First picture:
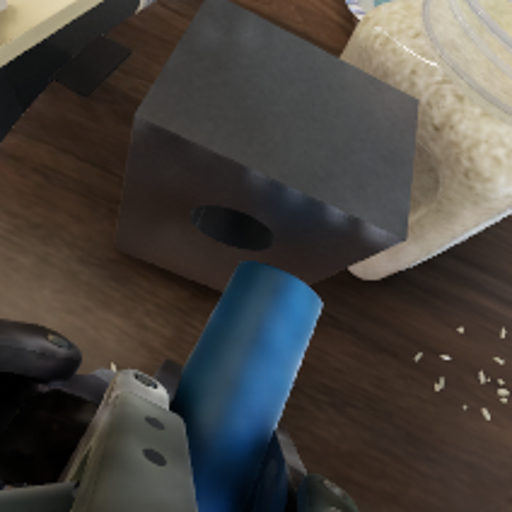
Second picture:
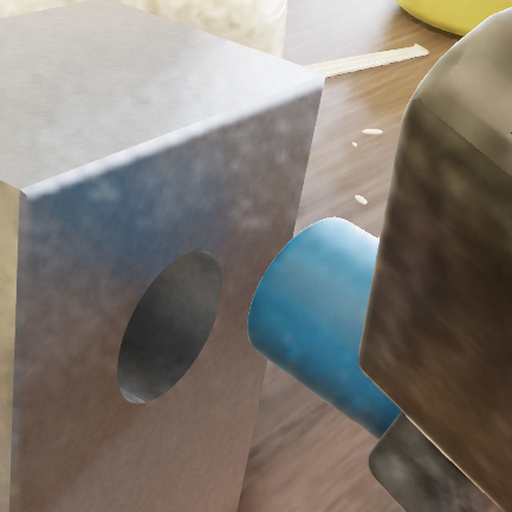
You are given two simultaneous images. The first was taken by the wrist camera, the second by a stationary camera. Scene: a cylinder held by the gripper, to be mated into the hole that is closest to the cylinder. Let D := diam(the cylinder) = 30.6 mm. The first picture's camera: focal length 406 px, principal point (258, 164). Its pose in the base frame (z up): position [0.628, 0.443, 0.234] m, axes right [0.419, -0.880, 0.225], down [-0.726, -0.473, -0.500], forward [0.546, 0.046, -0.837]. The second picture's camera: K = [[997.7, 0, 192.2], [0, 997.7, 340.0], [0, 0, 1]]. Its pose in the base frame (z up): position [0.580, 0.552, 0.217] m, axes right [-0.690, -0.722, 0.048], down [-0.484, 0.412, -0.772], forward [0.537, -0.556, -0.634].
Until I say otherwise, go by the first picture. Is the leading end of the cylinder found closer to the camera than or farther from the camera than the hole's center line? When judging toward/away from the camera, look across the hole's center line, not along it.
closer

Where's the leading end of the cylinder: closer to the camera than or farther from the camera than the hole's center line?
closer

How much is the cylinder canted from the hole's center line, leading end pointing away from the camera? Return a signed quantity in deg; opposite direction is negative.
-1

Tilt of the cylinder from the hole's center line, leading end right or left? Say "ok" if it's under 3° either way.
right

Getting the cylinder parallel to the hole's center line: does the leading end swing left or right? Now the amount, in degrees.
10° left
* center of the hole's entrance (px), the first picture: (231, 229)
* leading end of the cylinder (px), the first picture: (279, 284)
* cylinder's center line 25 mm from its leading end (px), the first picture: (245, 359)
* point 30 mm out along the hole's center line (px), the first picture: (202, 311)
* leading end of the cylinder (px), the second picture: (300, 285)
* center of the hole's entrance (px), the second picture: (172, 328)
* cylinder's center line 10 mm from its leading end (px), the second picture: (339, 311)
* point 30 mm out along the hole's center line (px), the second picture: (303, 397)
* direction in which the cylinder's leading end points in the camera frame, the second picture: [-0.68, -0.52, 0.52]
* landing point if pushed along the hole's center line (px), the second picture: (237, 256)
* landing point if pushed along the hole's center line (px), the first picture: (290, 244)

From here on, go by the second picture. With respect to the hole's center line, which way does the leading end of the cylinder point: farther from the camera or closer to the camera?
farther

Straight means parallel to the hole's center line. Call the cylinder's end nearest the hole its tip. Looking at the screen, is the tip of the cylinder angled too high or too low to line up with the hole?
Too high

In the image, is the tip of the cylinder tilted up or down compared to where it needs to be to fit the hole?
up

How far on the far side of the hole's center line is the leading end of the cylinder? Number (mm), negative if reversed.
+11.5

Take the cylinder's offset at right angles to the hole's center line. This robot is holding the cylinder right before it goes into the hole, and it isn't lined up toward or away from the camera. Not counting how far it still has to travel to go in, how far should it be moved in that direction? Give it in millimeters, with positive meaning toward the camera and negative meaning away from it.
+11.5 mm
